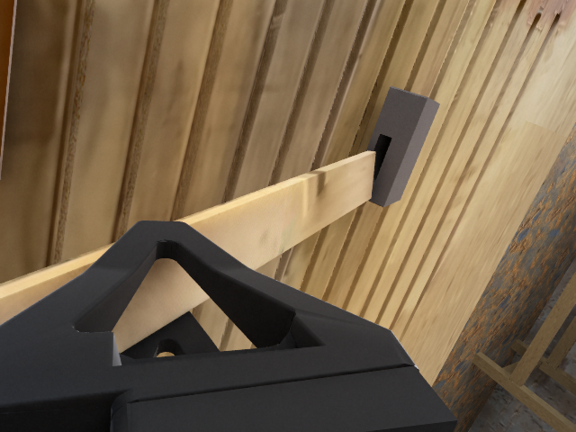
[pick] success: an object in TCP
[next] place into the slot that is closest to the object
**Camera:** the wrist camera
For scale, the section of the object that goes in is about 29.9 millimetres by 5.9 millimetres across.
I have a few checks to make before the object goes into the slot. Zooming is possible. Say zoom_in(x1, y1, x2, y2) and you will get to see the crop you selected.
zoom_in(290, 100, 430, 240)
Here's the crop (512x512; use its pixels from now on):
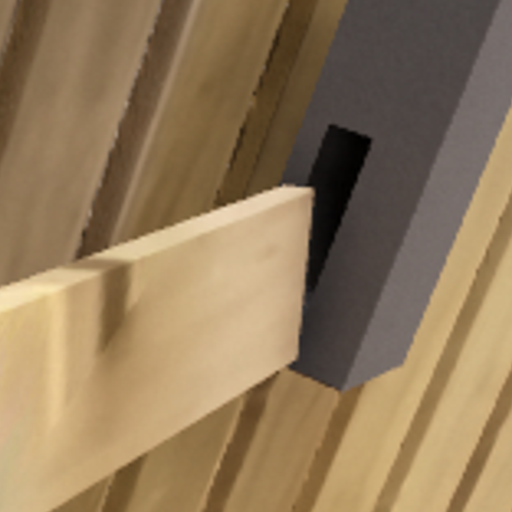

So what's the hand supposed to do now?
Tilt the object's back end 7° up in the image and 6° towards the camera, pivoting on its leading end. Turn it 14° clockwise, as seen from its back end. Shift the object 0.0084 m up in the image and 0.0045 m towards the camera. Then push it straight in.
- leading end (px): [290, 273]
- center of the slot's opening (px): [316, 220]
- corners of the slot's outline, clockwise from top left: [329, 122], [373, 138], [304, 315], [263, 297]
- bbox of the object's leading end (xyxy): [268, 185, 314, 359]
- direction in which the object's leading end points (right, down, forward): [0.55, -0.27, 0.79]
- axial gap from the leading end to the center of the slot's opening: 0.0039 m
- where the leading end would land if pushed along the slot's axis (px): [297, 272]
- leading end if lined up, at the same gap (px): [310, 221]
